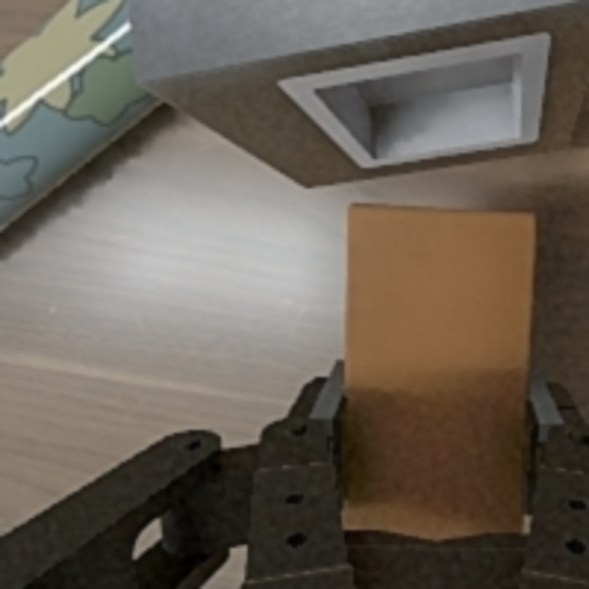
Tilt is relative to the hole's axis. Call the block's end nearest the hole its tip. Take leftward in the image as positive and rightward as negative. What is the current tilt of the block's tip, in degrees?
-10°

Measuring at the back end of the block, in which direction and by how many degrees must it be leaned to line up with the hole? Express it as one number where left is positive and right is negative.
-10°

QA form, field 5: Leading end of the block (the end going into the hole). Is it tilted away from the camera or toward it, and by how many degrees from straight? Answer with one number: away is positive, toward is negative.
-8°

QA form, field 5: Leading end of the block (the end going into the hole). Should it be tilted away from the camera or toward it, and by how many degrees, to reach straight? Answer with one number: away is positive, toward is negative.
8°

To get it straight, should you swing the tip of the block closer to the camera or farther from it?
farther
